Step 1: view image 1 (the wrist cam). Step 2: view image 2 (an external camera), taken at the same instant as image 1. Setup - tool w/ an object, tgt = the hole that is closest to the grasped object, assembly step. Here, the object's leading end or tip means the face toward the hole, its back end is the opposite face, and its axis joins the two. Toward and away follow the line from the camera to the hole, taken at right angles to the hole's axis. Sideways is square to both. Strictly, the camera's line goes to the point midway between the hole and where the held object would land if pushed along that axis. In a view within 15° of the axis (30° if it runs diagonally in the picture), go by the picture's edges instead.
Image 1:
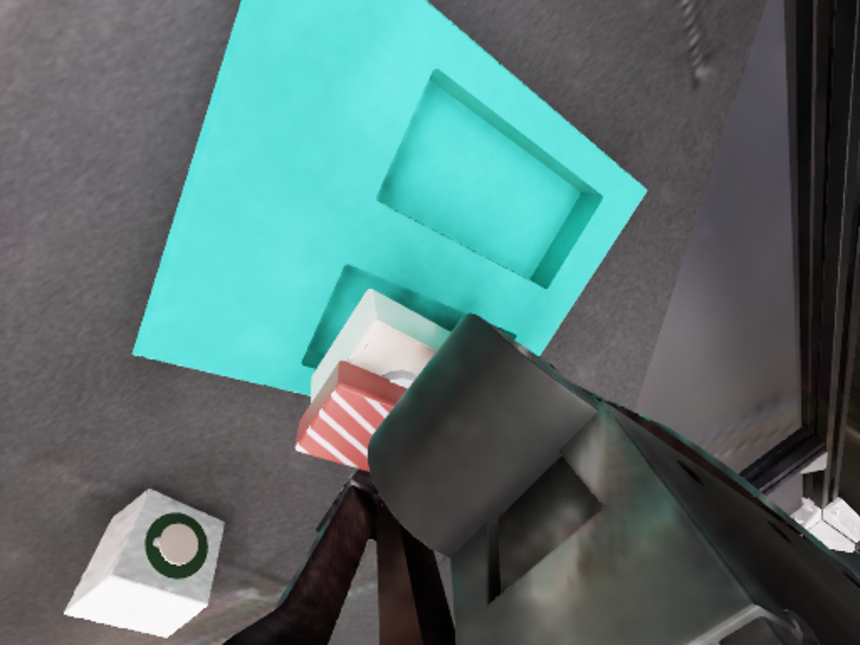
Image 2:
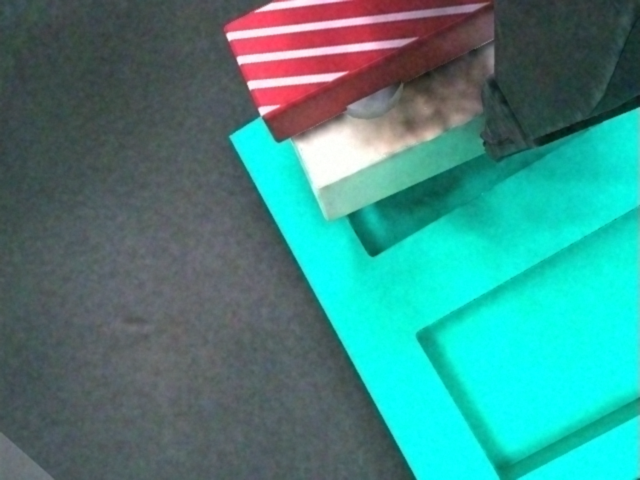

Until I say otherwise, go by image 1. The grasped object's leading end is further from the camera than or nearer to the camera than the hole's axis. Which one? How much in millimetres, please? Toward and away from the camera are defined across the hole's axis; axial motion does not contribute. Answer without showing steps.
Further, 4.4 mm

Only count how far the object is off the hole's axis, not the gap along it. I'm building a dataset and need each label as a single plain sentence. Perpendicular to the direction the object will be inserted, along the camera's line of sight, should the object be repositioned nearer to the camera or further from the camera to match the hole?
It should be repositioned nearer to the camera.

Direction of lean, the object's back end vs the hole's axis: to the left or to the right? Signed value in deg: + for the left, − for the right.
7

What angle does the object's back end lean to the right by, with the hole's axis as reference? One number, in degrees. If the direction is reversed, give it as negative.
-7

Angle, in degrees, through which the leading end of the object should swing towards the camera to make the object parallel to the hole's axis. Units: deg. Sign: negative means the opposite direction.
0

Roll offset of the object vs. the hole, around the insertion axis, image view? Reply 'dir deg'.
cw 6

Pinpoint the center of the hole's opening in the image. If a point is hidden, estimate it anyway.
[418, 348]

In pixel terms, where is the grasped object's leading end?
[432, 375]

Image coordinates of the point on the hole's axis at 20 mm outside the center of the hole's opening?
[436, 379]

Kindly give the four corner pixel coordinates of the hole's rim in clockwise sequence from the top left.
[345, 262], [518, 335], [471, 410], [299, 364]

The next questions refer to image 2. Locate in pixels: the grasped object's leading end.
[441, 95]

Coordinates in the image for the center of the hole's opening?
[459, 118]

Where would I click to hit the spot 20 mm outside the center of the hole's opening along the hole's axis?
[462, 83]

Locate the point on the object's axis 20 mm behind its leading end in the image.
[442, 41]

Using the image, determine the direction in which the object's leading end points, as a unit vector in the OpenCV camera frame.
[0.20, 0.28, 0.94]

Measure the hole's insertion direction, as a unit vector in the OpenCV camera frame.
[0.21, 0.16, 0.96]

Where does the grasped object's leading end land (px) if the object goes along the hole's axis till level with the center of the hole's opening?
[441, 115]

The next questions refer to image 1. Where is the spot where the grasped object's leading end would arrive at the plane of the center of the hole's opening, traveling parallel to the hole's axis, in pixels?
[422, 358]

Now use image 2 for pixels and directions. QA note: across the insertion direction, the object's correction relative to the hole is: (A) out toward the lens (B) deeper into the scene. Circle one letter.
A

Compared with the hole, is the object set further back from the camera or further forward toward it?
Further back
